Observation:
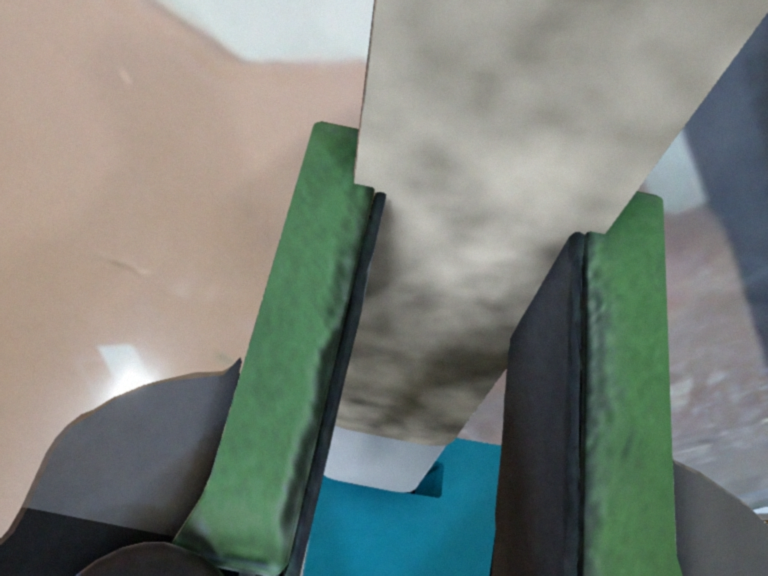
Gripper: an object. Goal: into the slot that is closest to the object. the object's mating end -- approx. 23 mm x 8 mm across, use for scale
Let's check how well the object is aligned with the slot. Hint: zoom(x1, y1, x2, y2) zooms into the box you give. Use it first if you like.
zoom(160, 256, 480, 576)
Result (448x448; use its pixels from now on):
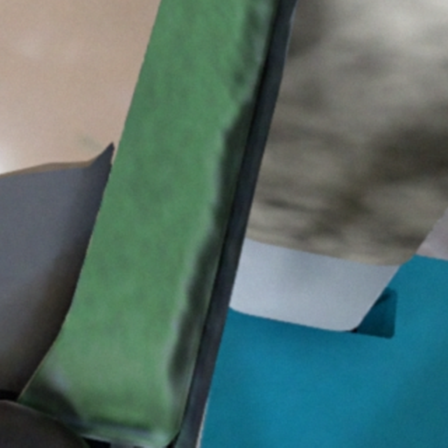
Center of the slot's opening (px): (332, 303)
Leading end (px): (292, 300)
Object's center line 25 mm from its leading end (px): (308, 257)
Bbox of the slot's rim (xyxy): [263, 267, 398, 339]
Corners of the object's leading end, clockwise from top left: (240, 267), (350, 288), (344, 333), (231, 311)
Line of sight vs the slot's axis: 13.7°

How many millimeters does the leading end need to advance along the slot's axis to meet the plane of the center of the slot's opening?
Hard to tell when looking along the axis: probably 0 to 13 mm. A look from the side would settle it.
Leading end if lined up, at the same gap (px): (336, 300)
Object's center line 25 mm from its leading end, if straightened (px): (316, 275)
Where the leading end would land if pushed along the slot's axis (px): (289, 302)

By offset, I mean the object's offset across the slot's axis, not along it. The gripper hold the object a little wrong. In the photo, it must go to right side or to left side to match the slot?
Right side

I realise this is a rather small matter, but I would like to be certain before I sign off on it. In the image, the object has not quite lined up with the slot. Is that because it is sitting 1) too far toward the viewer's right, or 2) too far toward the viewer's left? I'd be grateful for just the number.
2

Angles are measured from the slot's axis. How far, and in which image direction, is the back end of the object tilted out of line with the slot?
2.8° to the left

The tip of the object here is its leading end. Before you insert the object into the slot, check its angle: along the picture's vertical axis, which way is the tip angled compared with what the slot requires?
Down

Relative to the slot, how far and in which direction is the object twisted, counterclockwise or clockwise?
It's twisted 2.3° clockwise.
